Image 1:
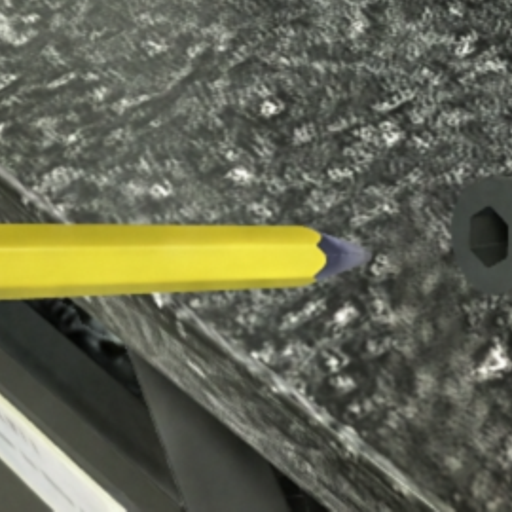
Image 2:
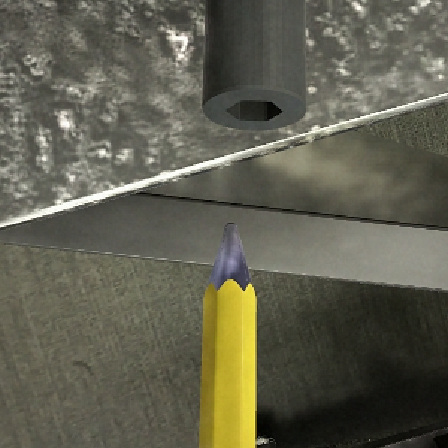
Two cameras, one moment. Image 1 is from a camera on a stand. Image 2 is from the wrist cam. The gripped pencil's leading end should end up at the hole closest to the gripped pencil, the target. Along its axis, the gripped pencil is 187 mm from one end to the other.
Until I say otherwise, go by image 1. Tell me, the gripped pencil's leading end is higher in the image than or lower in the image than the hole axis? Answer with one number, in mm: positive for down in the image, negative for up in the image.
0

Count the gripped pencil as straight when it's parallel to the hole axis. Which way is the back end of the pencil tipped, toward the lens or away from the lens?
Toward the lens

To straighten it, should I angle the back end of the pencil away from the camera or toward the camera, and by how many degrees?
Away from the camera, 4.8 degrees

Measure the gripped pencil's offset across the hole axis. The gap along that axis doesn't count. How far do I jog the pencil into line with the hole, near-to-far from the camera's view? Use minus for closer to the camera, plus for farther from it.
-5 mm

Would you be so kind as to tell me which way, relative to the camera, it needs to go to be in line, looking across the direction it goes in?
Toward the camera

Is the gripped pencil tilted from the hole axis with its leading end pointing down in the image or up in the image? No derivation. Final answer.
down
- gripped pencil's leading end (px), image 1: (369, 255)
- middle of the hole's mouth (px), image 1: (488, 237)
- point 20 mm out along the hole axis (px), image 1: (374, 252)
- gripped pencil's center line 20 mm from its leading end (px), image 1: (242, 257)
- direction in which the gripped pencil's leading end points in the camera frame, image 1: [0.70, 0.09, 0.71]
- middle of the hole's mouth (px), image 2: (254, 111)
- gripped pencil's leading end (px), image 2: (231, 223)
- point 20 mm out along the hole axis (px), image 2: (253, 235)
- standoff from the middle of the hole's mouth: 17 mm
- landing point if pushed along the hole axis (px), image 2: (233, 119)
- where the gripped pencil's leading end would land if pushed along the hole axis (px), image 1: (466, 241)

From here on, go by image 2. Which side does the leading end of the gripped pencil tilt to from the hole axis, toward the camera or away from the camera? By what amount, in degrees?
7.1 degrees away

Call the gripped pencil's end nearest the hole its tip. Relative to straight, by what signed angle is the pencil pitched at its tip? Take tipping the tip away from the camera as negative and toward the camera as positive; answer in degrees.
-7.1°
